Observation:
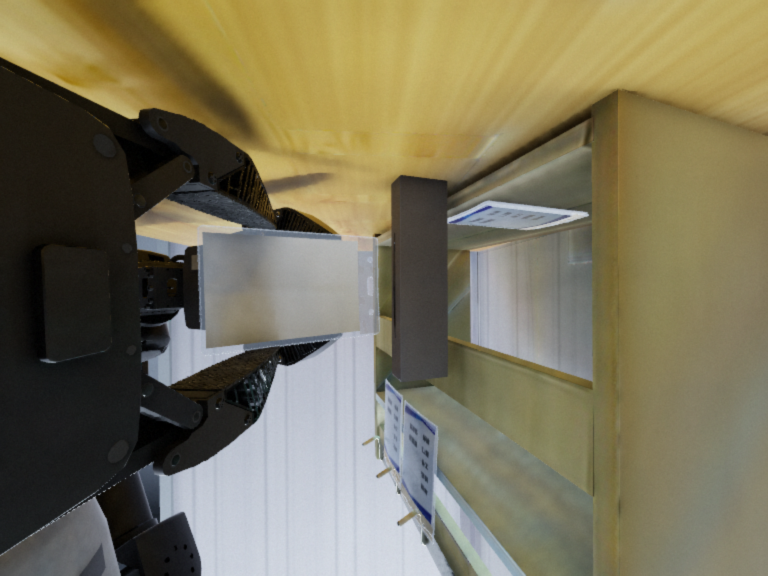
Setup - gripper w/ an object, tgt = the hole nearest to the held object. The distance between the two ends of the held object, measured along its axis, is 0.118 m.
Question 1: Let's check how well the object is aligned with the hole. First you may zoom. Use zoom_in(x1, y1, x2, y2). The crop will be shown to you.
zoom_in(150, 160, 510, 520)
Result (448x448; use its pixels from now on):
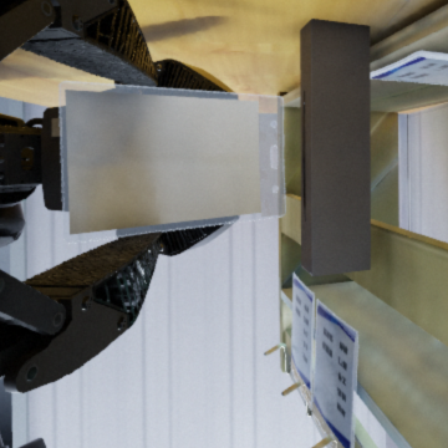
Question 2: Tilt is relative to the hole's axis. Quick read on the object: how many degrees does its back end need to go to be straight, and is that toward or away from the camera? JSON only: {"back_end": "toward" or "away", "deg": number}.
{"back_end": "away", "deg": 12}
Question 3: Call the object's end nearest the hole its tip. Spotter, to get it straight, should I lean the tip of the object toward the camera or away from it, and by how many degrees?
Toward the camera, 12°
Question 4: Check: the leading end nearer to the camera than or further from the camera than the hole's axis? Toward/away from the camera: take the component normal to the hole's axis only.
Nearer
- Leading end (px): (284, 156)
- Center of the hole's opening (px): (304, 155)
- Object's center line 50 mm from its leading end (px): (206, 158)
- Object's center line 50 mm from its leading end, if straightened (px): (202, 156)
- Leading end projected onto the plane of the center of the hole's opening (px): (315, 156)
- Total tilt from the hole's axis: 12 degrees
